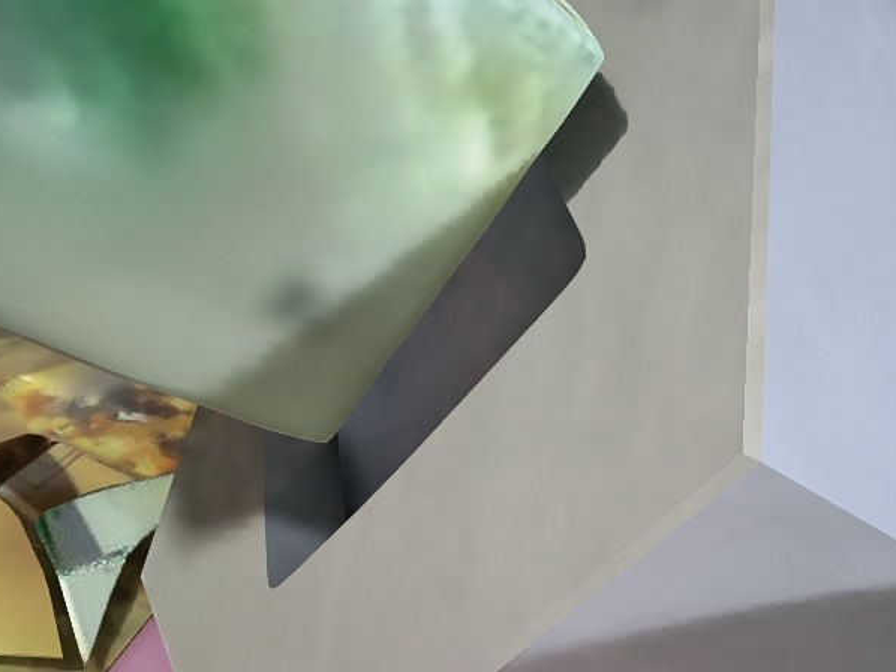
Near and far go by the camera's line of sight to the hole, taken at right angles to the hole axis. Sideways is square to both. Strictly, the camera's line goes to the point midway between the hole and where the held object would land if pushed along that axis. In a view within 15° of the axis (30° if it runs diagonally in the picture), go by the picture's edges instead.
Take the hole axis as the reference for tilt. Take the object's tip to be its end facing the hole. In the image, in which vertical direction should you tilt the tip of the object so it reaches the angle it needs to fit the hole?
Down
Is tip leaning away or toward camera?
toward
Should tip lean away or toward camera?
away
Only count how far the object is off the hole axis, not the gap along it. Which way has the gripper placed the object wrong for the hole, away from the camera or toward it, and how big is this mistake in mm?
Toward the camera, 1.8 mm.
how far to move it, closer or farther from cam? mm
farther, 1.8 mm
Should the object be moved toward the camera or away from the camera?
away from the camera
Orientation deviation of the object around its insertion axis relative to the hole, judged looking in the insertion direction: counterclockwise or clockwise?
counterclockwise
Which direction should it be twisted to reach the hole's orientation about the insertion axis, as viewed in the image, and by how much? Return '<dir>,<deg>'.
clockwise,3
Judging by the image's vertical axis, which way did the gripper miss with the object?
Up
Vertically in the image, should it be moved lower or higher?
Lower
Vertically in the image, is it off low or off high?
High
